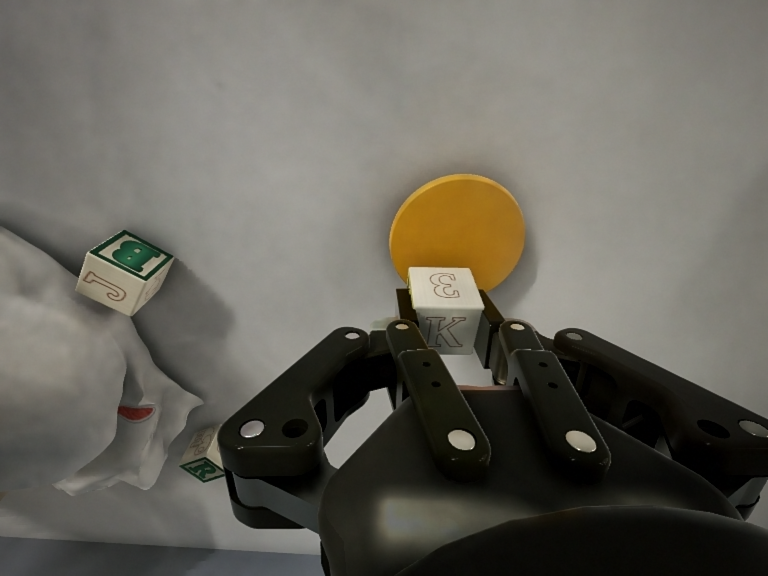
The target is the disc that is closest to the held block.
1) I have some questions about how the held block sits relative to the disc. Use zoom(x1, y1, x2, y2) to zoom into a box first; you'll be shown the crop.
zoom(230, 60, 590, 420)
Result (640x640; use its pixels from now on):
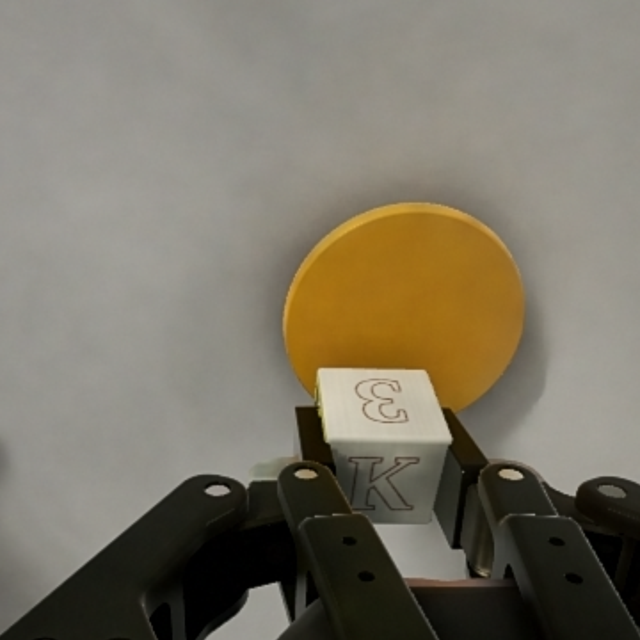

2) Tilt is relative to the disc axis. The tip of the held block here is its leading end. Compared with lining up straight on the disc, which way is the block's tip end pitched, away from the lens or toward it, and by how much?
Toward the lens, 5°

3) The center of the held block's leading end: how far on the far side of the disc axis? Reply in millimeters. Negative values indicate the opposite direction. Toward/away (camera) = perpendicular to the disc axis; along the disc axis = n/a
11.3

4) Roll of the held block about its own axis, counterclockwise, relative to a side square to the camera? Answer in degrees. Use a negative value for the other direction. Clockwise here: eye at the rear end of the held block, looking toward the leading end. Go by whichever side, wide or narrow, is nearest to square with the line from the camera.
-17

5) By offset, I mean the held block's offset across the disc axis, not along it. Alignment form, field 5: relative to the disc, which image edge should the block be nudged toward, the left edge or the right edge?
Right edge

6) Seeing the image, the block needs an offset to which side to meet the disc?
The right

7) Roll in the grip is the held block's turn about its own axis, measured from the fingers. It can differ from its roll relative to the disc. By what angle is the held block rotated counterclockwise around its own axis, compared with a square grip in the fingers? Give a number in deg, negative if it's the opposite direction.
-1
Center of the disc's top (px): (404, 331)
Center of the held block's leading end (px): (365, 410)
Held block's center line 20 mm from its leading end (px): (375, 457)
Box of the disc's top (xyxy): [284, 209, 526, 430]
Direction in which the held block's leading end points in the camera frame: [-0.02, -0.60, 0.80]
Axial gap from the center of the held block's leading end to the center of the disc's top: 18.2 mm
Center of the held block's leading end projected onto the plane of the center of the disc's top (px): (358, 378)
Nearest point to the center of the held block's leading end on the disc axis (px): (415, 361)
